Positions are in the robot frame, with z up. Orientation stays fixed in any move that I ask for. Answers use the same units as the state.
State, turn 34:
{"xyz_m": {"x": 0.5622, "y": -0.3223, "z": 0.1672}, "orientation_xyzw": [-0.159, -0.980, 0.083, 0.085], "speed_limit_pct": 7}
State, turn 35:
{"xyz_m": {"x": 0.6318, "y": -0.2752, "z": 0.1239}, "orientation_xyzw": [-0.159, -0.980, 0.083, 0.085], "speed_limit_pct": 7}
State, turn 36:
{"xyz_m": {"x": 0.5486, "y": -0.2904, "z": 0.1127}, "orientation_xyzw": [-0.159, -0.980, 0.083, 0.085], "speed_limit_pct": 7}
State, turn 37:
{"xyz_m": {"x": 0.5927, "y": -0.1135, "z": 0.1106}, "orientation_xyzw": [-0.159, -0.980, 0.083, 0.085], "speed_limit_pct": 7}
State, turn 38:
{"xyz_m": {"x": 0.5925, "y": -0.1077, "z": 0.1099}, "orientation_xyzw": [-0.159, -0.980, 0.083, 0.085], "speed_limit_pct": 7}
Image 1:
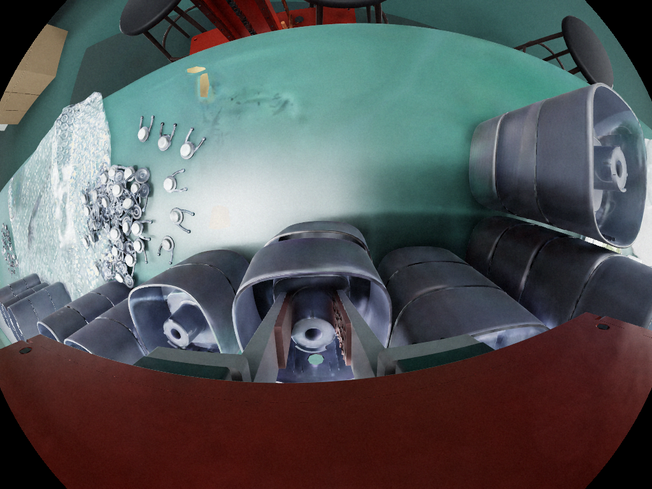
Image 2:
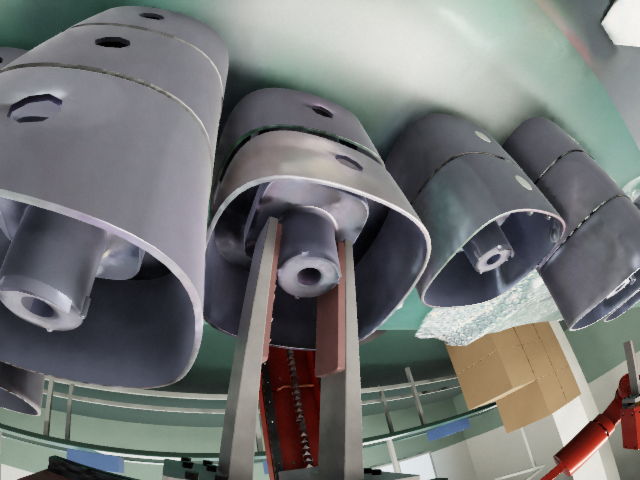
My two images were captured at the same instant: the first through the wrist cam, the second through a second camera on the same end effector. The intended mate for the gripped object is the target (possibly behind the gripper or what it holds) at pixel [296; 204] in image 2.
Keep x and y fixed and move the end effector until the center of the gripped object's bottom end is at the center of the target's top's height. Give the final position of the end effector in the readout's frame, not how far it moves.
{"x": 0.5925, "y": -0.1077, "z": 0.0998}

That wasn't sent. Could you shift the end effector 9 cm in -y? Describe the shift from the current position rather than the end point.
{"x": 0.0000, "y": -0.0900, "z": 0.0000}

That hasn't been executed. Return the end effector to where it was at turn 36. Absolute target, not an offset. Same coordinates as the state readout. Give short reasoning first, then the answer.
Now at {"x": 0.5925, "y": -0.1077, "z": 0.1099}
Move by {"x": -0.0439, "y": -0.1827, "z": 0.0028}
x: 0.5925 - 0.0439 = 0.5486
y: -0.1077 - 0.1827 = -0.2904
z: 0.1099 + 0.0028 = 0.1127
Answer: {"x": 0.5486, "y": -0.2904, "z": 0.1127}
